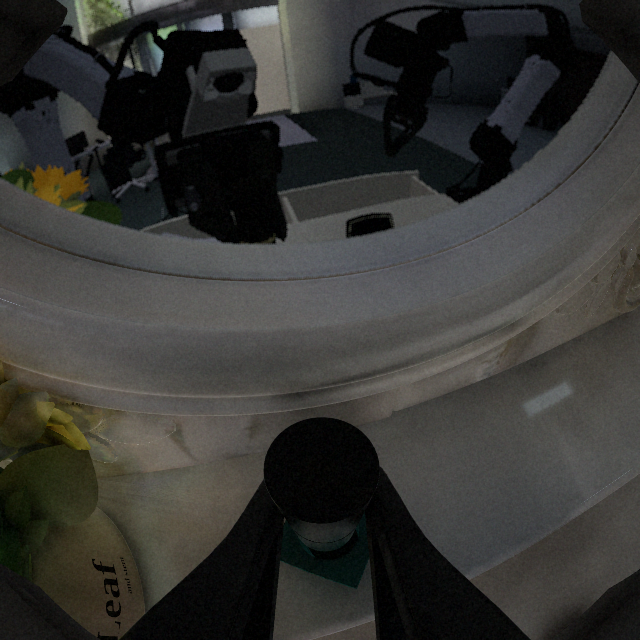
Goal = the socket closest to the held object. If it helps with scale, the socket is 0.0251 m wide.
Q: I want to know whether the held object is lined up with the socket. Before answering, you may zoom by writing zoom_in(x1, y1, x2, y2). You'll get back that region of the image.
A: zoom_in(260, 440, 400, 580)
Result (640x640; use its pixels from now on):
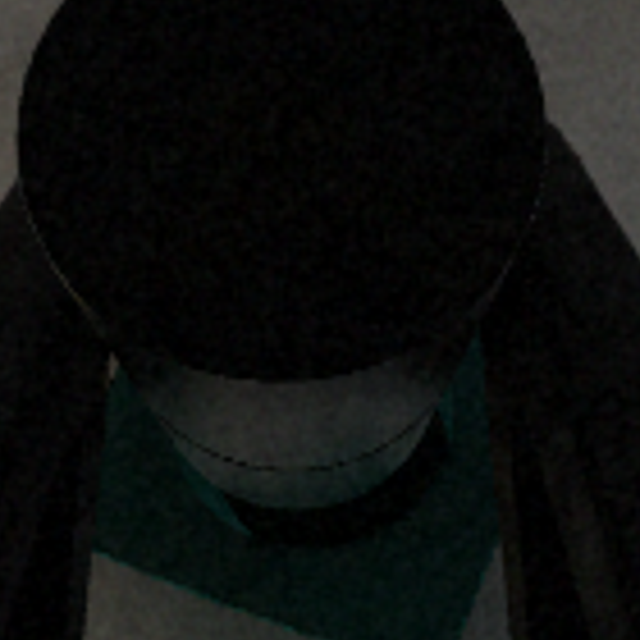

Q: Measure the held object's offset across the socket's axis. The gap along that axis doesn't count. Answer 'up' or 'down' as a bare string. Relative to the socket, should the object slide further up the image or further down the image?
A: down

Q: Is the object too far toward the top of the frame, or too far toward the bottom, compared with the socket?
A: Too far toward the top

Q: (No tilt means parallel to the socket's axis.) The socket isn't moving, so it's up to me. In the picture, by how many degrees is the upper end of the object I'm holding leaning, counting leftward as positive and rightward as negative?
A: -4°

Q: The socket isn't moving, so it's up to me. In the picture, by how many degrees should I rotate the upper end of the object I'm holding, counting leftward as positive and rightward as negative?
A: 4°

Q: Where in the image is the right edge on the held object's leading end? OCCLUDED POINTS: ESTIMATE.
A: (434, 378)

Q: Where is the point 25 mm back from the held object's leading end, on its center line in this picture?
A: (293, 330)

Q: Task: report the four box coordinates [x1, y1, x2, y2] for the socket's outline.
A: [171, 287, 452, 547]

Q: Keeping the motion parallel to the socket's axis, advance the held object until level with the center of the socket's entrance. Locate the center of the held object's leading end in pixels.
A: (297, 383)

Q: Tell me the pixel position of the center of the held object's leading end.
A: (296, 381)

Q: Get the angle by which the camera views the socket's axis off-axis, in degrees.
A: 9

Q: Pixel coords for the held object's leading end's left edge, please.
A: (159, 380)

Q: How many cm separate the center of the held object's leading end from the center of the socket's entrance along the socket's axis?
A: Unclear when looking along the axis: roughly 0.00 to 0.30 cm. A look from the side would help.

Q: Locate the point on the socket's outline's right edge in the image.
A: (452, 410)

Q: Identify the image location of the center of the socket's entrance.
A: (311, 416)

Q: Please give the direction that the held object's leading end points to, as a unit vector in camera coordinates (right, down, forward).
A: [0.02, 0.71, 0.70]
